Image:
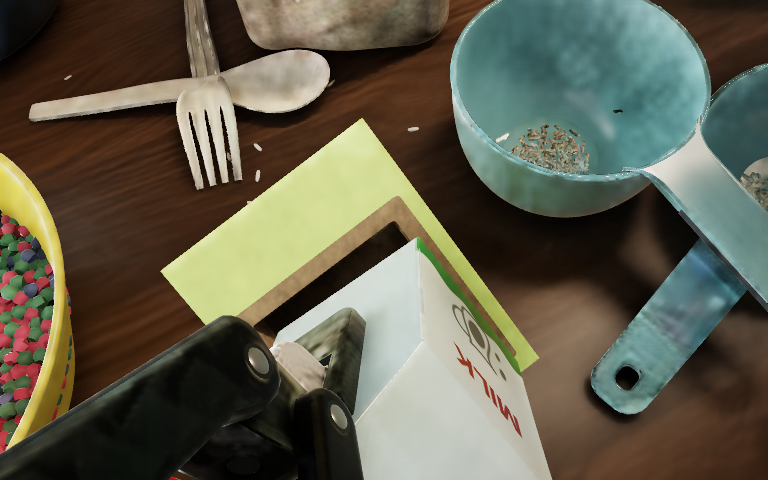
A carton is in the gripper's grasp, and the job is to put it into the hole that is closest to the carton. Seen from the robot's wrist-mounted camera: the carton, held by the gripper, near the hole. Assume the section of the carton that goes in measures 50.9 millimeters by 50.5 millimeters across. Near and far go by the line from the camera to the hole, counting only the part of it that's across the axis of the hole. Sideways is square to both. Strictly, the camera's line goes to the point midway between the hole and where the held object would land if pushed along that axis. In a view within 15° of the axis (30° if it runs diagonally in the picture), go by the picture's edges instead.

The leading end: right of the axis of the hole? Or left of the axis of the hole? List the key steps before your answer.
Leading end at (398, 347), hole at (376, 340)
Gap along the axis ≈ 10.2 mm
Pushed straight in, it lands at (394, 337)
Its miss has a component of 18.4 px right
Scale that way ≈ 3.26 px/mm
Offset = 18.4 / 3.26 = 5.6 mm
So: Right

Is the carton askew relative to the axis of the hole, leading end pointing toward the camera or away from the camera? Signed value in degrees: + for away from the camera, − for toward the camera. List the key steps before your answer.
Leading end at (398, 347)
50 mm back along its center line: (398, 468)
If it were straight, that would be at (428, 416)
The difference has a component of 41.6 px away from the camera
At about 4.37 px/mm, that's 41.6 / 4.37 = 9.5 mm
Its tail end leans asin(9.5 / 50) = 11° that way, so its leading end points toward the camera
So: -11

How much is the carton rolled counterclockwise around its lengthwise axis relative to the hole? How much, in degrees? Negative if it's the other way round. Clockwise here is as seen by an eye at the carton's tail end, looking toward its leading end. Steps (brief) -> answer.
Across its leading end, its midline runs from (331, 390) to (471, 300)
Matched to the hole, that would run from (330, 389) to (472, 301)
So it's rolled about 1° counterclockwise
So: 1

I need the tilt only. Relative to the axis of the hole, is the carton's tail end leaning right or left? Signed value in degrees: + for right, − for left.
-12

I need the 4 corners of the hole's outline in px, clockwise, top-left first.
(251, 327), (394, 218), (495, 353), (358, 457)

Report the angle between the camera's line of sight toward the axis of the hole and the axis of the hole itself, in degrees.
17°

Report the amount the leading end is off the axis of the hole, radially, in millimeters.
5.8 mm
